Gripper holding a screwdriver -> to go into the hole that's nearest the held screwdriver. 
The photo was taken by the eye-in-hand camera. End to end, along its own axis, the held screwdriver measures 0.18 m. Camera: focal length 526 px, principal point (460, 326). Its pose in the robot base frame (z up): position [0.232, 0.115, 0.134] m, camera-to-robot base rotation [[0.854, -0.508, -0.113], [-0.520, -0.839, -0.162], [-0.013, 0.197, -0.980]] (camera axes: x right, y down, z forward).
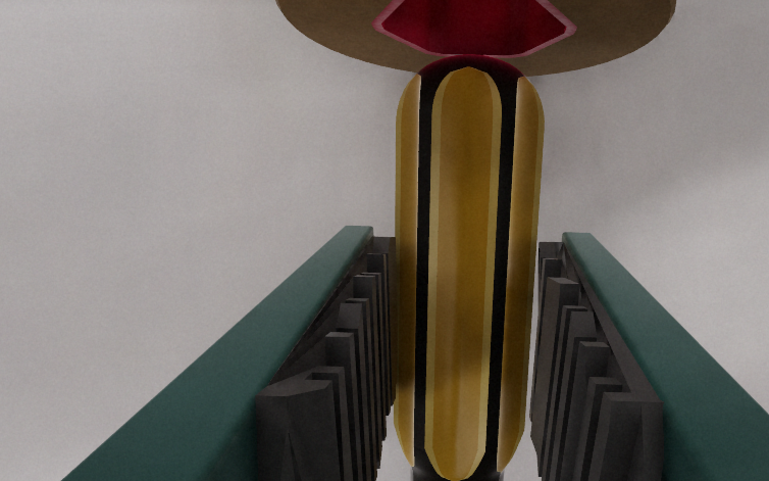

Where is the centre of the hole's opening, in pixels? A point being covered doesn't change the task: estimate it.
(473, 28)
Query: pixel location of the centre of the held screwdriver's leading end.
(472, 59)
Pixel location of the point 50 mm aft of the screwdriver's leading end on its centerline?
(459, 404)
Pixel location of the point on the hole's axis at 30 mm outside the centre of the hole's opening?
(464, 257)
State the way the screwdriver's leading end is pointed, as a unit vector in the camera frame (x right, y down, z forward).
[0.03, -0.98, -0.22]
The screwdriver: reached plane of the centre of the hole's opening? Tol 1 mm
No
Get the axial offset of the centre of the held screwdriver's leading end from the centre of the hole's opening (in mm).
3 mm
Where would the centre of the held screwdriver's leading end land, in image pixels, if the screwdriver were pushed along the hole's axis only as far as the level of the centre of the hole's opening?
(473, 33)
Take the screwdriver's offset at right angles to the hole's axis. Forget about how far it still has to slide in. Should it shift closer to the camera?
Yes
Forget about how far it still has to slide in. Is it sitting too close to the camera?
No
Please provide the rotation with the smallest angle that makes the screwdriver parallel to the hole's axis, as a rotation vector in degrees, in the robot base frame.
[-1, 1, 0]
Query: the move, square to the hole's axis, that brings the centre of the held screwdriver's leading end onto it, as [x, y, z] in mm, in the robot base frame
[0.0, 0.0, 2.1]
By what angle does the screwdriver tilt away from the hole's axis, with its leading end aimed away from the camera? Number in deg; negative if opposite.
-1
